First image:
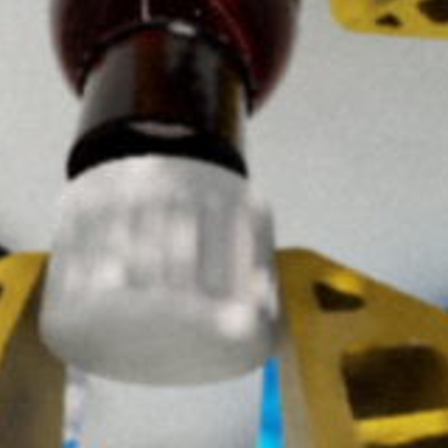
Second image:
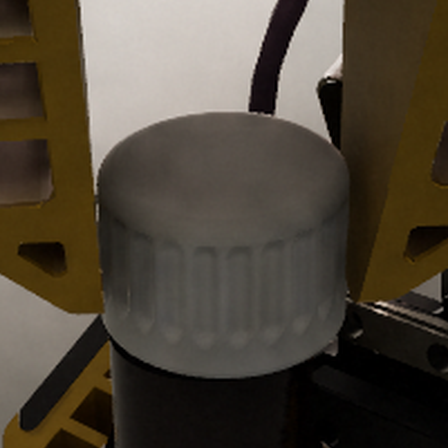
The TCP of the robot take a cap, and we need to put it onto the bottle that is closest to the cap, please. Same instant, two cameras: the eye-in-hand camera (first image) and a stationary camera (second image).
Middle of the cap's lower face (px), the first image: [165, 221]
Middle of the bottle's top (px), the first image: [156, 180]
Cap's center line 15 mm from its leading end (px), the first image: [159, 319]
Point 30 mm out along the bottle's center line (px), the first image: [137, 376]
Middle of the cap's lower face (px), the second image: [222, 305]
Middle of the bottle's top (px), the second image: [210, 327]
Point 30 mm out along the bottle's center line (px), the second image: [205, 106]
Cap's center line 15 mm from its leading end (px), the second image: [222, 201]
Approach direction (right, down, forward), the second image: [0.08, 0.88, 0.48]
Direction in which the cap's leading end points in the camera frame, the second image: [0.07, 0.83, 0.56]
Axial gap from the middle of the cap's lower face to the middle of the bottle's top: 4.8 mm
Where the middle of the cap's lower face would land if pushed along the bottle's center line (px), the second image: [222, 339]
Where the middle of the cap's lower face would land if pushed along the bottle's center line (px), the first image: [167, 195]
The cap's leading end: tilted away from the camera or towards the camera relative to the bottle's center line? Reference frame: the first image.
Towards
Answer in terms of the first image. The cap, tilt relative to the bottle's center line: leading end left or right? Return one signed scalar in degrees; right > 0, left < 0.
-1.1
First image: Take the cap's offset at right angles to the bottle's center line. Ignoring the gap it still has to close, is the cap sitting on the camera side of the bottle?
No
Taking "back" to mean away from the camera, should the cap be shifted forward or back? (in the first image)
forward
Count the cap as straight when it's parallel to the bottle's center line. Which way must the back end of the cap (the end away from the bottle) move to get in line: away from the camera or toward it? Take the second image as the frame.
Away from the camera
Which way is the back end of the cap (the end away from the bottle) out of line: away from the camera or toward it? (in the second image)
Toward it
